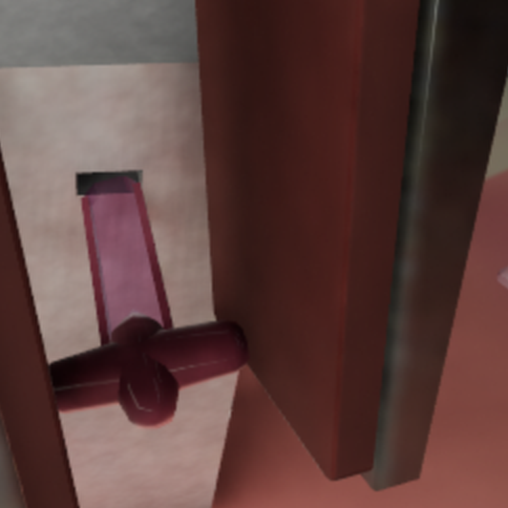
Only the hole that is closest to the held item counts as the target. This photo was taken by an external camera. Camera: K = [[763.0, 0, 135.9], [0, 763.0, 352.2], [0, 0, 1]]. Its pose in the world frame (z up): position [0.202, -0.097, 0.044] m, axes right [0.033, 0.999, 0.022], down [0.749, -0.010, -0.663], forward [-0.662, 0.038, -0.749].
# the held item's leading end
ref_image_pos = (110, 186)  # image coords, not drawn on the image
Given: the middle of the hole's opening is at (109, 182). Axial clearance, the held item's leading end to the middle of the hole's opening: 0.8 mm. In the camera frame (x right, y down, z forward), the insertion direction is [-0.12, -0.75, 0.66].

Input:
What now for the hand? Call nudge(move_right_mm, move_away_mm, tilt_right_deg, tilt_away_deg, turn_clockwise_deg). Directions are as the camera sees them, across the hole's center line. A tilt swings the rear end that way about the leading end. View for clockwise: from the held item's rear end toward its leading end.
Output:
nudge(-0.1, 0.1, -1, 0, 14)
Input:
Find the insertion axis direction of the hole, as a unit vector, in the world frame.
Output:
[-1.00, -0.08, 0.00]
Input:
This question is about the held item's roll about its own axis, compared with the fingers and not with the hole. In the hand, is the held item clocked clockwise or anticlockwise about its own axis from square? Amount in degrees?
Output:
10.0° anticlockwise
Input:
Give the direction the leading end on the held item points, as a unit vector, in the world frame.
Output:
[-1.00, -0.10, -0.01]
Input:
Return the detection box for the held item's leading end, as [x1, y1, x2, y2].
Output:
[82, 172, 138, 200]
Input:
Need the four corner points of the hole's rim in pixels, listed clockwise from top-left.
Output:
(75, 173), (142, 170), (141, 192), (76, 195)
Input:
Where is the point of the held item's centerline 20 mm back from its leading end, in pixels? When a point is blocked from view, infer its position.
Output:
(135, 320)
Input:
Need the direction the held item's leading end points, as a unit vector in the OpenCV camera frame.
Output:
[-0.13, -0.74, 0.66]
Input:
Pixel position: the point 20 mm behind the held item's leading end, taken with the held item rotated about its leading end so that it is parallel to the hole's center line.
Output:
(131, 321)
